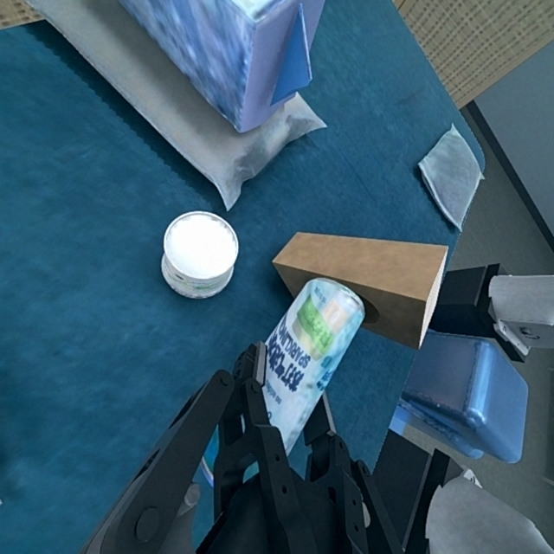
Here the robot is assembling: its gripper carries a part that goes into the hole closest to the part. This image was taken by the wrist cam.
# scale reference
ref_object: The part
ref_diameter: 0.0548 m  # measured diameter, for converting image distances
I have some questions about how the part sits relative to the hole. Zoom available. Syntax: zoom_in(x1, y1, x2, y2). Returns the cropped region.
zoom_in(230, 180, 520, 470)
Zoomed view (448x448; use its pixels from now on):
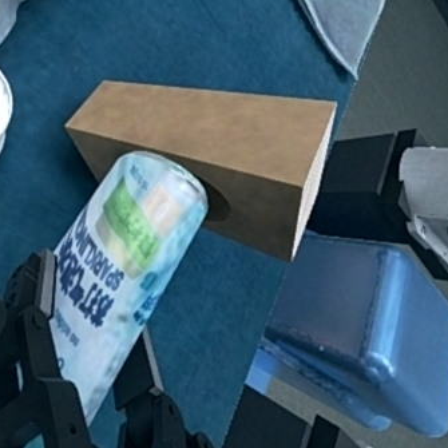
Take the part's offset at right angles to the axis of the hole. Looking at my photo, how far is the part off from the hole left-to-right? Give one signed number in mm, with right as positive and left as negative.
-15.6 mm
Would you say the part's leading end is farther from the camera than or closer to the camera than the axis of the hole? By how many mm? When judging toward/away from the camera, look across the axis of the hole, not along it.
Closer, 29.5 mm
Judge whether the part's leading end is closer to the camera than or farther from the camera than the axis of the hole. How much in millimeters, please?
Closer, 29.5 mm
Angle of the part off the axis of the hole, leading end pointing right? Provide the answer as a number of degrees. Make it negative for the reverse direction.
0
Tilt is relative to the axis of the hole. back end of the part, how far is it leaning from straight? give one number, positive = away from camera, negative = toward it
+6°
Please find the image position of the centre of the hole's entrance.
[186, 194]
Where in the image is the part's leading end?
[164, 177]
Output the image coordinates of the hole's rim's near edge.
[198, 177]
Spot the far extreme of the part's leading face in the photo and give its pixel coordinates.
[159, 190]
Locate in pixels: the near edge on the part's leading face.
[172, 160]
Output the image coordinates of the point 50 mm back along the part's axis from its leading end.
[117, 252]
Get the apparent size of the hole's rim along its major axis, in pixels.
92 px
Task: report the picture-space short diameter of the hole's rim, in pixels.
38 px
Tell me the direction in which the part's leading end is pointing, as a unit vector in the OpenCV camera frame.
[0.58, -0.77, 0.28]
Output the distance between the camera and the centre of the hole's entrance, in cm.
21.0 cm
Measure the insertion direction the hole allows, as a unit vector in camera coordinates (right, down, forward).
[0.59, -0.72, 0.37]
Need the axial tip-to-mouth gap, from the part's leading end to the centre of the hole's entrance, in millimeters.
11.7 mm
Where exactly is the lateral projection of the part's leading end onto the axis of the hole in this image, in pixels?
[178, 208]
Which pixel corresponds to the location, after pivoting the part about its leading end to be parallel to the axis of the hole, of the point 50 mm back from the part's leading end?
[118, 251]
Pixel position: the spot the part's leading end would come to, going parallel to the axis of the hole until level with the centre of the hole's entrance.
[174, 162]
